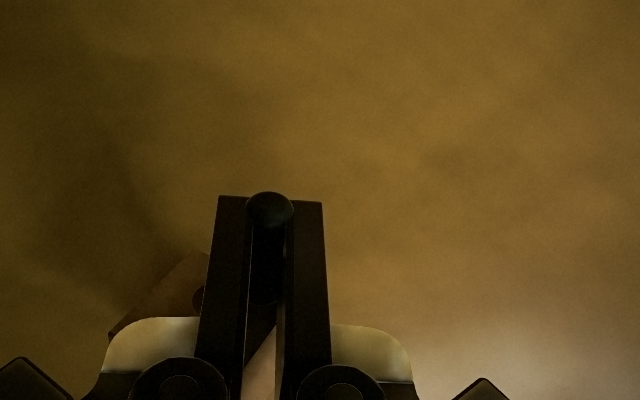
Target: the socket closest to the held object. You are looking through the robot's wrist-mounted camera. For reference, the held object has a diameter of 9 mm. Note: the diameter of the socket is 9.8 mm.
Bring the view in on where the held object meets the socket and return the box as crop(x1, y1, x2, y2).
crop(170, 130, 410, 370)
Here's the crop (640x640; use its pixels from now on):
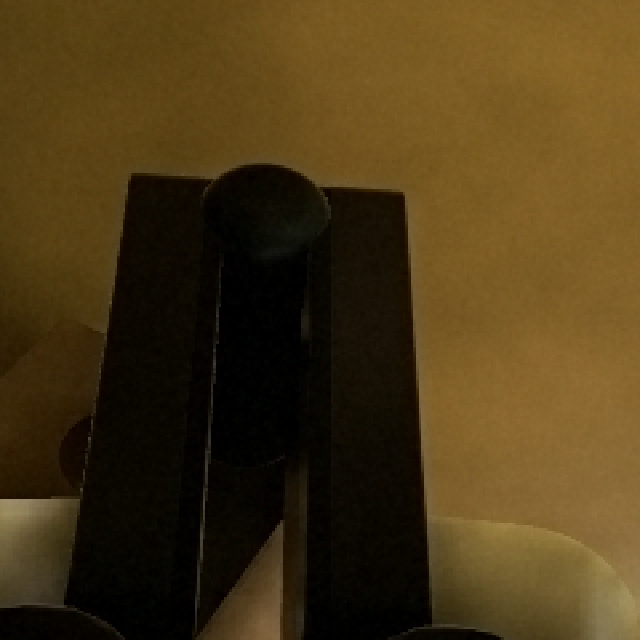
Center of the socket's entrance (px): (124, 454)
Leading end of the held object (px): (243, 432)
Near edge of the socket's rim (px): (119, 505)
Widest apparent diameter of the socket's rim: 131 px
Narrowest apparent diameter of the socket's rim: 98 px
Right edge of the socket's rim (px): (190, 457)
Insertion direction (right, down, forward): [-0.13, 0.77, 0.62]
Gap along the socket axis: 1.3 mm
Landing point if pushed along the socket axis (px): (242, 444)
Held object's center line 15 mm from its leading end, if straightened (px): (257, 289)
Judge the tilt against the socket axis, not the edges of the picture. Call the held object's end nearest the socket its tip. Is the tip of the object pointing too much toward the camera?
No
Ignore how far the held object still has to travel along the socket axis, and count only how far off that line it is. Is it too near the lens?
No
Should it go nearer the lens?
Yes
